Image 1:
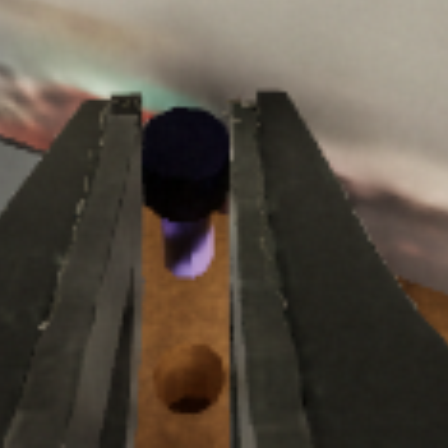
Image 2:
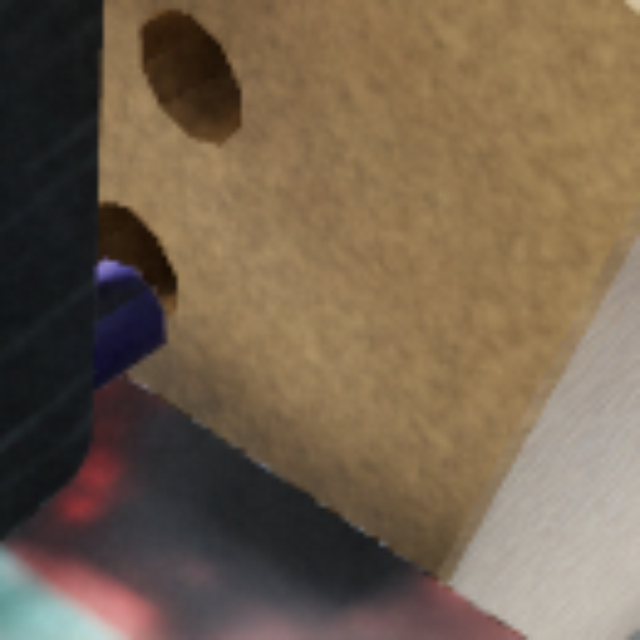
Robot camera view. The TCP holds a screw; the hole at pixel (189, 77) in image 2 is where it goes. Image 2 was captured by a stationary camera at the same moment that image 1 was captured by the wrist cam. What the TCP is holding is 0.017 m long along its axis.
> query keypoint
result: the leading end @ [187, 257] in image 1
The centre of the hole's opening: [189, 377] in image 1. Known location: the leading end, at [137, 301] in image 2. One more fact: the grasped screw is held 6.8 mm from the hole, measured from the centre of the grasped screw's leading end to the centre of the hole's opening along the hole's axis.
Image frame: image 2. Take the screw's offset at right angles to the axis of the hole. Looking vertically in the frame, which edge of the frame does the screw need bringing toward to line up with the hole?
The top edge
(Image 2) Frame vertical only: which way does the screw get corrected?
Toward the top
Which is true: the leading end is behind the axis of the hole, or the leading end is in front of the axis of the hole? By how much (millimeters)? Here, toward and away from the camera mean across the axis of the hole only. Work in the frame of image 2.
behind, 2.8 mm
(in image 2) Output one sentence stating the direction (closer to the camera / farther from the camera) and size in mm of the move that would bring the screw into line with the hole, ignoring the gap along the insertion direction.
Move it 2.8 mm closer to the camera.
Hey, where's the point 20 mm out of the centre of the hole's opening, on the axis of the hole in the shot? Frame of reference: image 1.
[184, 252]
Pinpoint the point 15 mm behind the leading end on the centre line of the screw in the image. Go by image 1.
[184, 155]
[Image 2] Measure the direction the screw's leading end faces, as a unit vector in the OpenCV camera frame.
[0.79, -0.50, 0.35]
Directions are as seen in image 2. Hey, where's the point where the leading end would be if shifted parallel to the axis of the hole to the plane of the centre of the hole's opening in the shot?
[245, 235]
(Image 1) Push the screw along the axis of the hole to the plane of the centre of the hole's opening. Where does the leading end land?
[188, 297]
